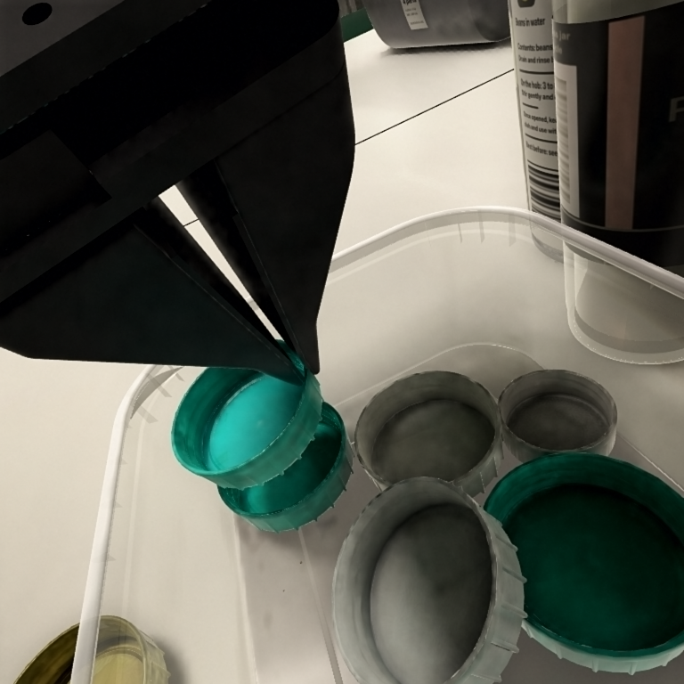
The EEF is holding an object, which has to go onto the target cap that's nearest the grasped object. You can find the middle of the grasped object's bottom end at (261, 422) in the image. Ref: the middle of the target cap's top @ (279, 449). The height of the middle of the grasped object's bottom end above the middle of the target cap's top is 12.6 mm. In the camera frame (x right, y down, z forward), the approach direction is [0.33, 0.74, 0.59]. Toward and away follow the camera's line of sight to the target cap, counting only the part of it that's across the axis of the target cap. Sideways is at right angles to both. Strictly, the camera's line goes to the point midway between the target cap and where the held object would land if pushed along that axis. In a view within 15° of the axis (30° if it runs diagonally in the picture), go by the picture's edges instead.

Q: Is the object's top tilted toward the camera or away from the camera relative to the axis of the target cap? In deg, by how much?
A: Toward, 5 degrees
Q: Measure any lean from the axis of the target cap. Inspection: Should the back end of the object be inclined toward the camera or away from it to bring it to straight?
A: The back end should be inclined 5° away from the camera.
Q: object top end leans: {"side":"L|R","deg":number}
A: {"side":"L","deg":8}
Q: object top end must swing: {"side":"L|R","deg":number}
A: {"side":"R","deg":8}
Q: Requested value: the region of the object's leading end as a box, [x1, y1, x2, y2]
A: [201, 365, 324, 491]
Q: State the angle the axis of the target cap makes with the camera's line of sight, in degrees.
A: 46 degrees
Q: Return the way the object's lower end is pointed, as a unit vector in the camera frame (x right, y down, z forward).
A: [0.40, 0.62, 0.68]
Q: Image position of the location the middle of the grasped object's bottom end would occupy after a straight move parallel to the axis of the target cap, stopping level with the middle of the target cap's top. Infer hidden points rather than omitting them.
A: (279, 449)
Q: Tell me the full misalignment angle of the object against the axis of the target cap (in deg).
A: 9 degrees
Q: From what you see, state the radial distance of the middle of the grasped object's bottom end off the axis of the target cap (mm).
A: 0.2 mm
